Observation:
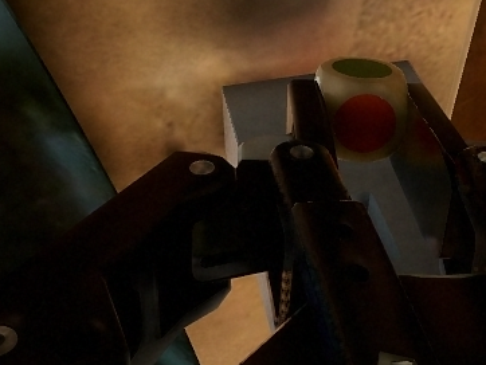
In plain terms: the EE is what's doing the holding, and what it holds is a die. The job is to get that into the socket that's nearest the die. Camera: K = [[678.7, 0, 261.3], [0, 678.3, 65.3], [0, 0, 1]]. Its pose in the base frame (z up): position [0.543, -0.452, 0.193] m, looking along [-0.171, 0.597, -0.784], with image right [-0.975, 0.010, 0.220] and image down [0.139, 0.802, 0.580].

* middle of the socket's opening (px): [344, 230]
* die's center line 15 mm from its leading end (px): [359, 90]
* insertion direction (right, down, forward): [0.01, 0.80, 0.60]
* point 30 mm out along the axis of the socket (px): [352, 150]
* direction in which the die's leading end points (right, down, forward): [-0.05, 0.95, 0.31]
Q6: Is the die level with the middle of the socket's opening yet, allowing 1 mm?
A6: no
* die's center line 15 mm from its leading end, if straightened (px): [358, 100]
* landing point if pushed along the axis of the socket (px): [347, 216]
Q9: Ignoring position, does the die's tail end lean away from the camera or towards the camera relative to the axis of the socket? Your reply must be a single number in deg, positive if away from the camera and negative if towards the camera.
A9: 19
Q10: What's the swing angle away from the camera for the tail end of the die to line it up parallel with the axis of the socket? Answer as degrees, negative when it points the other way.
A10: -19
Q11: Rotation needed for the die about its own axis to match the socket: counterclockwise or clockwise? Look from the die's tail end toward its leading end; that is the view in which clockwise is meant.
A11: counterclockwise
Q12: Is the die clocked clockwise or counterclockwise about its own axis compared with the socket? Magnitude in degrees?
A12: clockwise, 11 degrees
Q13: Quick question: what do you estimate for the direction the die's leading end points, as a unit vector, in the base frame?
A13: [0.13, 0.94, 0.30]
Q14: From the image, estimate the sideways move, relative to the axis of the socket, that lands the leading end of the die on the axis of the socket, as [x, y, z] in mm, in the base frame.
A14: [2.2, 0.0, 4.7]
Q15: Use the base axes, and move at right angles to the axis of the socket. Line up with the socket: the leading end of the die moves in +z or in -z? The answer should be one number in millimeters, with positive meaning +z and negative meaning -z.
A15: 4.7
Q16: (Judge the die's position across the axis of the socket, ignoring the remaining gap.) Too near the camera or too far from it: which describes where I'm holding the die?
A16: Too far from it.
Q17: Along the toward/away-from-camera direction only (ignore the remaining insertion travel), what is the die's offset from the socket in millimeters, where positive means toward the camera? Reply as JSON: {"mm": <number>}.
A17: {"mm": -5.1}
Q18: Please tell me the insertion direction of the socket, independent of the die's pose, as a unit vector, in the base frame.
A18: [0.00, 1.00, 0.00]
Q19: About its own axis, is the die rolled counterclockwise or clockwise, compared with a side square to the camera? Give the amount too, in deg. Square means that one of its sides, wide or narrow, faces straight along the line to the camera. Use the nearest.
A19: counterclockwise, 11 degrees
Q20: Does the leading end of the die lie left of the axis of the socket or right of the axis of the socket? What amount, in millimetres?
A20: right, 0.2 mm
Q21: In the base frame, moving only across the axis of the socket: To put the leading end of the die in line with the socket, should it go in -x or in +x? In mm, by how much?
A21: +x, 2.2 mm
